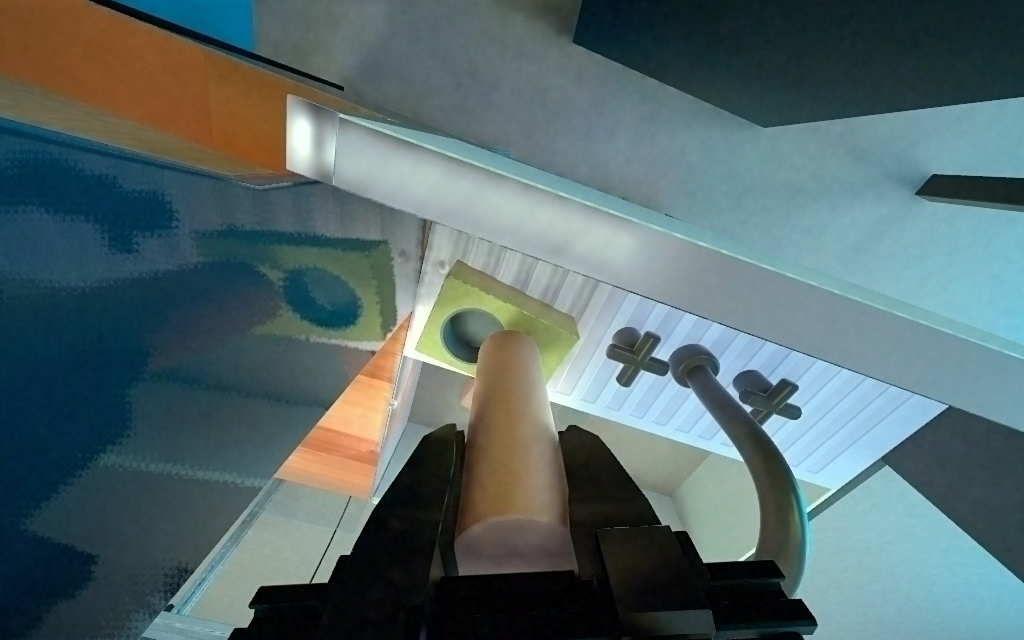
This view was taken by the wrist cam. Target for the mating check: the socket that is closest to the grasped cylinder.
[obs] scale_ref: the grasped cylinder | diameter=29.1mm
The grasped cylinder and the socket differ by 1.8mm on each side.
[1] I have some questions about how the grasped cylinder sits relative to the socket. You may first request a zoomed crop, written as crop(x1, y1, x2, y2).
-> crop(390, 210, 760, 580)
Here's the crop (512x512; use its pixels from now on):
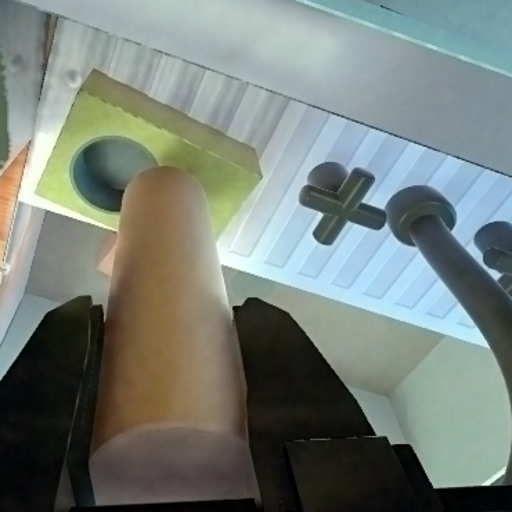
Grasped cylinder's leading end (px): x=164, y=204
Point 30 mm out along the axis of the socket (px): x=100, y=224
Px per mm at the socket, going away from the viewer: 2.2
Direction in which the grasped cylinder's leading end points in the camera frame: [-0.03, -0.40, 0.92]
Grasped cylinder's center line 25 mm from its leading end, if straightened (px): x=159, y=251
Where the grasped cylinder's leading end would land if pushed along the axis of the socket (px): x=167, y=177
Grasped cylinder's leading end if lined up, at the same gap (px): x=107, y=203
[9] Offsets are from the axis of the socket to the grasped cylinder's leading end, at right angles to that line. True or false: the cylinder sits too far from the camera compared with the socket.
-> False
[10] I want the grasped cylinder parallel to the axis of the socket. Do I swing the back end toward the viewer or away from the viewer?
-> Away
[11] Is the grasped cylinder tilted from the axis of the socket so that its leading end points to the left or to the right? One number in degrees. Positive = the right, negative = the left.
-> -4
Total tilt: 6°
